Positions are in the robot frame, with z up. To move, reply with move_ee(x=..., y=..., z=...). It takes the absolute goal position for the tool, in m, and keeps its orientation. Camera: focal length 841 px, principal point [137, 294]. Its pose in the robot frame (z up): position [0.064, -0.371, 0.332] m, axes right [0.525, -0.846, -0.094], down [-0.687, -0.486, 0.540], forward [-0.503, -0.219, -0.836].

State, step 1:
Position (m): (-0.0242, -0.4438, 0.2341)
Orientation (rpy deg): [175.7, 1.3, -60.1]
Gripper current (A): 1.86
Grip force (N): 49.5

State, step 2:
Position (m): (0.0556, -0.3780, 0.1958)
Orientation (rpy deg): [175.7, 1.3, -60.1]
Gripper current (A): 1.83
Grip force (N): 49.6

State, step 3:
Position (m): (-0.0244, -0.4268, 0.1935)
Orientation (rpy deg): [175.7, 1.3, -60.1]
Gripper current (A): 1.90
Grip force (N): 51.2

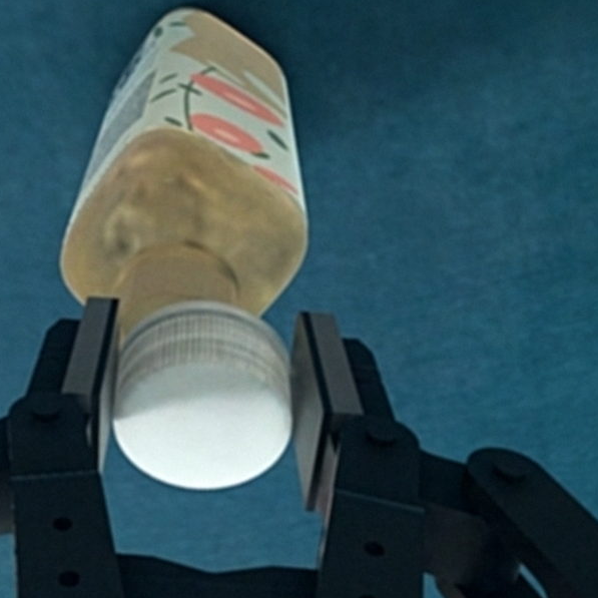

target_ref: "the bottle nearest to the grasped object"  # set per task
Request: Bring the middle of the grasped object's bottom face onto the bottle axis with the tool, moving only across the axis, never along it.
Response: move_ee(x=-0.0315, y=-0.4225, z=0.1935)
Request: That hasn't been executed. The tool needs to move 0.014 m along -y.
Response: move_ee(x=-0.0244, y=-0.4408, z=0.1935)
